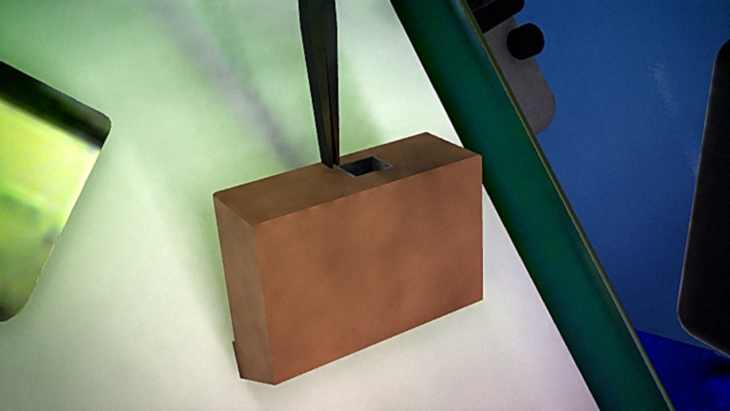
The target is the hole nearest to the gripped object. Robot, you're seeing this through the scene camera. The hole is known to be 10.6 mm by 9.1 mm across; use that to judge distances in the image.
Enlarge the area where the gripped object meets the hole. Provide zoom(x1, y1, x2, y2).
zoom(250, 50, 470, 270)
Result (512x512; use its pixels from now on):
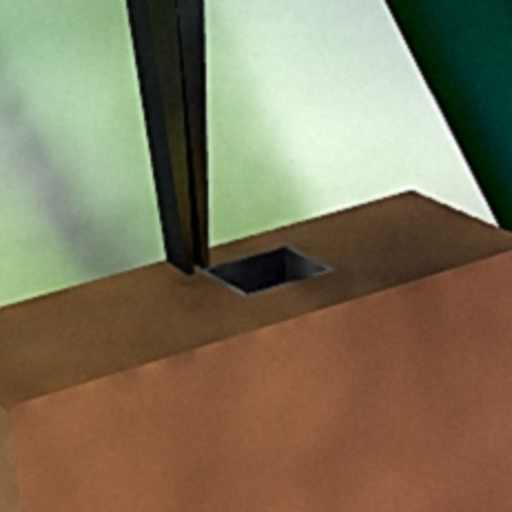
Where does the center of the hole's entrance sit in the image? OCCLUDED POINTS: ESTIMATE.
(266, 270)
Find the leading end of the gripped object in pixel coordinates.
(187, 264)
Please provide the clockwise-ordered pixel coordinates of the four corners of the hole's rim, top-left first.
(205, 270), (284, 247), (327, 269), (247, 294)
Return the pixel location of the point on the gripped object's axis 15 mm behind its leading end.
(177, 140)
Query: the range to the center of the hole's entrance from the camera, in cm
22.5 cm
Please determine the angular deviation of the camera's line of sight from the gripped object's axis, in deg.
65
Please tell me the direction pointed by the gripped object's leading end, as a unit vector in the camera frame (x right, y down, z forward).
[0.06, 0.88, 0.47]
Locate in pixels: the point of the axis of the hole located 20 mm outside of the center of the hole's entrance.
(254, 99)
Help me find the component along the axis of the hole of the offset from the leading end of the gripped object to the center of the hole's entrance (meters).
0.002
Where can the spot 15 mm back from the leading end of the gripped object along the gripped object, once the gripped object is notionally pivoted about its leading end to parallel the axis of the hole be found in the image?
(176, 137)
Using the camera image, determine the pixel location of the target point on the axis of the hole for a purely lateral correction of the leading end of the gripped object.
(265, 256)
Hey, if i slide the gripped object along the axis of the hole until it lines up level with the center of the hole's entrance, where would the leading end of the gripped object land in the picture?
(189, 279)
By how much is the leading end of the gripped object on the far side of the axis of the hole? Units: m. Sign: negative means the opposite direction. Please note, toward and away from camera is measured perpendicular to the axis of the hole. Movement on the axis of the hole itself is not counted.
-0.001
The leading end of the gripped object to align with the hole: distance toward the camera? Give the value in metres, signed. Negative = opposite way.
-0.001
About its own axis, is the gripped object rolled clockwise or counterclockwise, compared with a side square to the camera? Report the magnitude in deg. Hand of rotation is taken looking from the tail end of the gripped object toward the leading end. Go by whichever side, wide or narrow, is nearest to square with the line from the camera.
29° counterclockwise
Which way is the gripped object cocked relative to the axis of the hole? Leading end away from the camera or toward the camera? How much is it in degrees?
4° away
